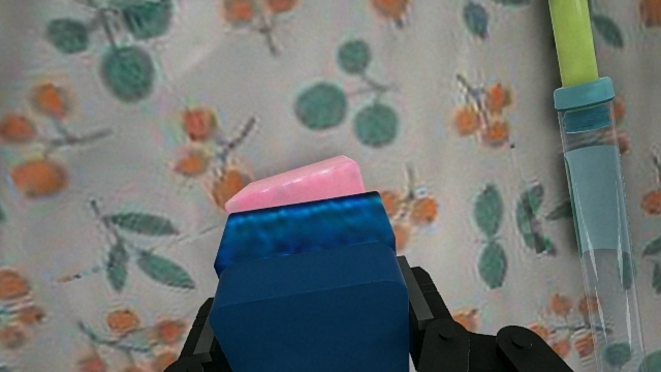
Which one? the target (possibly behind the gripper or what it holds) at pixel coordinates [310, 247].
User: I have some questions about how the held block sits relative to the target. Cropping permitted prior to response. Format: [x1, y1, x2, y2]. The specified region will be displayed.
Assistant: [140, 22, 490, 372]
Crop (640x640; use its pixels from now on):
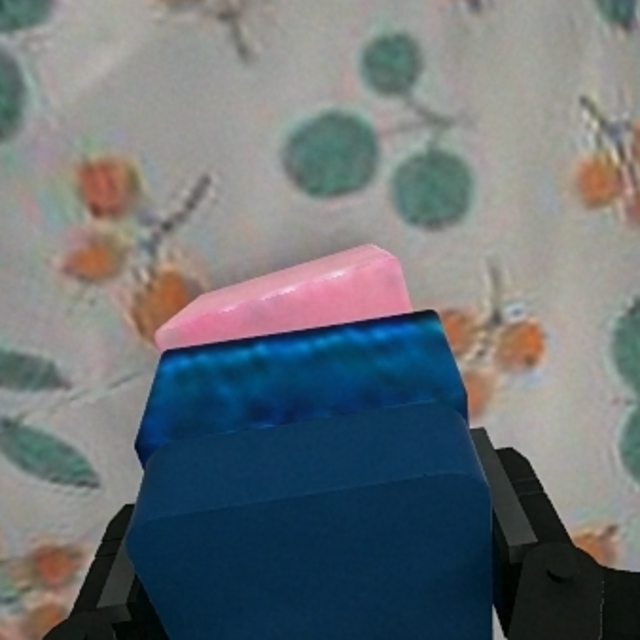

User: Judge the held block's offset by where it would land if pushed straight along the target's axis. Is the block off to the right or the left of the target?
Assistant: It's off to the right.

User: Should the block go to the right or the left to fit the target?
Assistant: It should go to the left.

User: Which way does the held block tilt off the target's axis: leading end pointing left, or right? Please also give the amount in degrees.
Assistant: Left, 1 deg

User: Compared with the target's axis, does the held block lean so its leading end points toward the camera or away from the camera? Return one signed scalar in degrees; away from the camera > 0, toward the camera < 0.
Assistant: -21

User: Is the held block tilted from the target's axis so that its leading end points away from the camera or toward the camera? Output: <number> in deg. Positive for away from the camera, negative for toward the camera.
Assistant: -21

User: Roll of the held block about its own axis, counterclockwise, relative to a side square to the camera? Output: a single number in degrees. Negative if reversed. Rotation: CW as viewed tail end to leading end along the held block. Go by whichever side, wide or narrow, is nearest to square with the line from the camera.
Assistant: +6

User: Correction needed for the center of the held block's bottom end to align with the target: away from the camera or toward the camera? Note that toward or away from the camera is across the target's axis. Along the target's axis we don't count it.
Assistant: Away

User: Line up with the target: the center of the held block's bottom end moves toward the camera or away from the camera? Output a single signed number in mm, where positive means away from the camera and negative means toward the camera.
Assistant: +0.9

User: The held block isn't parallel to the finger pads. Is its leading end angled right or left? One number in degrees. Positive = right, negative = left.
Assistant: 0

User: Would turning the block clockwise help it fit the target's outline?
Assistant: No.
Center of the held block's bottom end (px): (320, 428)
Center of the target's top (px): (311, 412)
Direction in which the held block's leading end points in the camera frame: [-0.08, -0.50, 0.86]
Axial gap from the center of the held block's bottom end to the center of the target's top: 15.1 mm
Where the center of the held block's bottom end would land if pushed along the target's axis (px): (319, 408)
